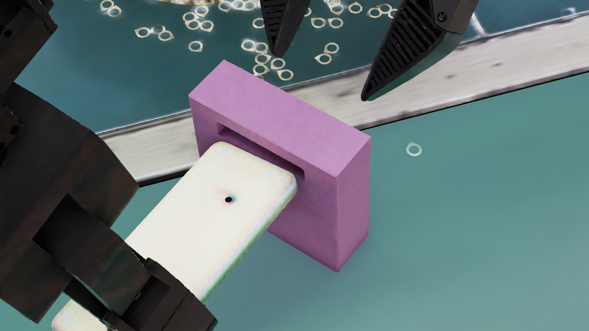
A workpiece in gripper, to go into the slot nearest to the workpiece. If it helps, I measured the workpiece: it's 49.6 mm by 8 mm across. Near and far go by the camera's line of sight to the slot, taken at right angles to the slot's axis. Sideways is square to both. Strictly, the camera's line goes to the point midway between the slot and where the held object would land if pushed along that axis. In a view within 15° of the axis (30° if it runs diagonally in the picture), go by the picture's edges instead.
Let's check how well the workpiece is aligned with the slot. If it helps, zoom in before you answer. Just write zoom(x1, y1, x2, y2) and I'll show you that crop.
zoom(110, 90, 320, 300)
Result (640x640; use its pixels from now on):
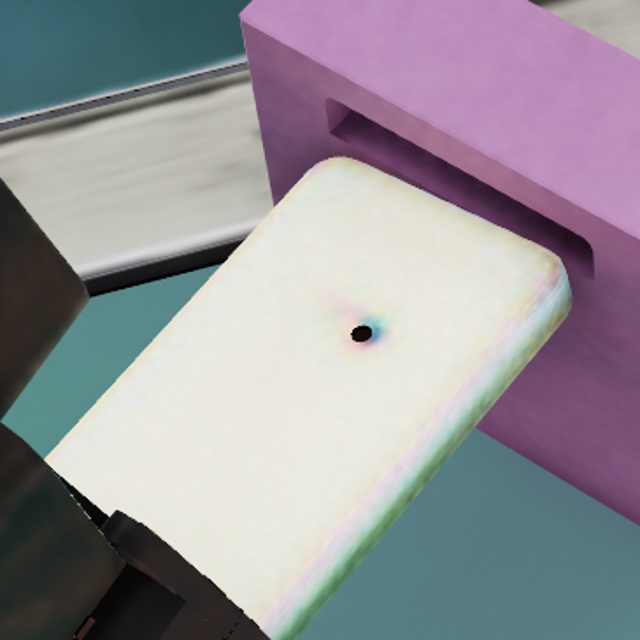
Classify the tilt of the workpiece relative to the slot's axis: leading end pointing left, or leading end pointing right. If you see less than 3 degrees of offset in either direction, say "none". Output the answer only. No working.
none
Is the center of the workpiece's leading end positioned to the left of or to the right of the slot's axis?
right
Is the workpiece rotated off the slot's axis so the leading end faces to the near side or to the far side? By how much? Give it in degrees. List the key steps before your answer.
Leading end at (456, 215)
50 mm back along its center line: (256, 443)
If it were straight, that would be at (253, 437)
The difference has a component of 2.8 px to the far side
At about 2.51 px/mm, that's 2.8 / 2.51 = 1.1 mm
Its rear end leans asin(1.1 / 50) = 1° that way, so its leading end points to the near side
So: 1 degree to the near side
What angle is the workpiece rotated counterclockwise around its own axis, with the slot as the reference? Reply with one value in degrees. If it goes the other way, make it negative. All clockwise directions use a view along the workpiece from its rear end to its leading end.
7
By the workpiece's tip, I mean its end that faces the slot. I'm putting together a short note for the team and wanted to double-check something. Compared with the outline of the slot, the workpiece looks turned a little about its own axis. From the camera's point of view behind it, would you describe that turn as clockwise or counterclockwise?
Counterclockwise
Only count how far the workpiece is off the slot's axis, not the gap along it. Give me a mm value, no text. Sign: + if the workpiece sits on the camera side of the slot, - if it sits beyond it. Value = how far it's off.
-6.6
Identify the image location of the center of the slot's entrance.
(457, 186)
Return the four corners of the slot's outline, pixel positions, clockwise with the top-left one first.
(323, 93), (592, 242), (594, 281), (329, 133)
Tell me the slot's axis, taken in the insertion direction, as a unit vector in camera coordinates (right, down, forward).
[0.59, -0.66, 0.47]
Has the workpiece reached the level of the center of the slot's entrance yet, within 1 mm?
yes
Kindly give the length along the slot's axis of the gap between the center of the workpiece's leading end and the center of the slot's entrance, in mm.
0.5
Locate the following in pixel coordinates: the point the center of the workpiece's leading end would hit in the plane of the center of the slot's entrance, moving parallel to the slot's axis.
(457, 213)
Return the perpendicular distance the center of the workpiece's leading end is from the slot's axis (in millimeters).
7.2
